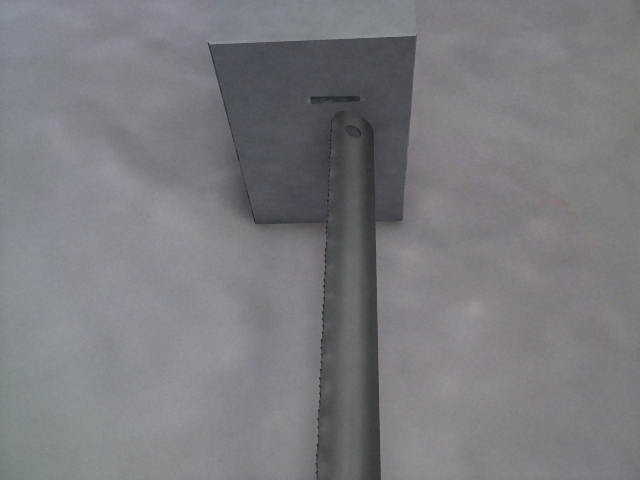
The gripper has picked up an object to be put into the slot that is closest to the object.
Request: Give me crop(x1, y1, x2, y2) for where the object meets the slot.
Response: crop(270, 60, 460, 250)
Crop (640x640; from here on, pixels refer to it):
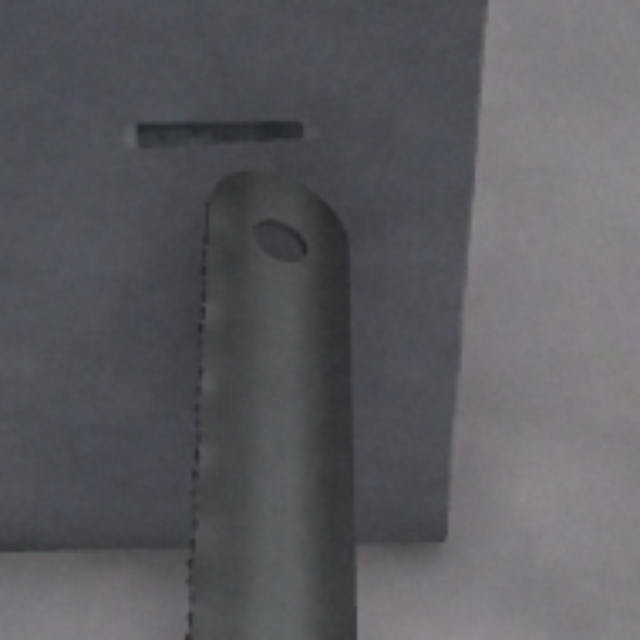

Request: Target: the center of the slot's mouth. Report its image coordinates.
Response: (219, 134)

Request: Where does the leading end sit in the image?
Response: (279, 178)

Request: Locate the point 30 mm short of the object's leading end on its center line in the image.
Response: (275, 501)

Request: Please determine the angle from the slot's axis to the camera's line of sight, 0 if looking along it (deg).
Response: 44°

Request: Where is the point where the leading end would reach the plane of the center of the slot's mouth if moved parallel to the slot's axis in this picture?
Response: (278, 152)

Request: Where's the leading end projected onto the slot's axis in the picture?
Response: (219, 161)

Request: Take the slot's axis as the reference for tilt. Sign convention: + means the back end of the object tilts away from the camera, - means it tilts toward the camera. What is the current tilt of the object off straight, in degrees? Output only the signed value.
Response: -6

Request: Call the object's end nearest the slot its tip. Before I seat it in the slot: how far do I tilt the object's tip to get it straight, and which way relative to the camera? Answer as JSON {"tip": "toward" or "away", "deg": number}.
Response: {"tip": "toward", "deg": 6}

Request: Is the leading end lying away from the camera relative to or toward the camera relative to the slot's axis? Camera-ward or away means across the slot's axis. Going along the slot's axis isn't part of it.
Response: away

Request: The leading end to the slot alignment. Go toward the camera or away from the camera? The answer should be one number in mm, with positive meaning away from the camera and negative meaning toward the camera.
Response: -1.8
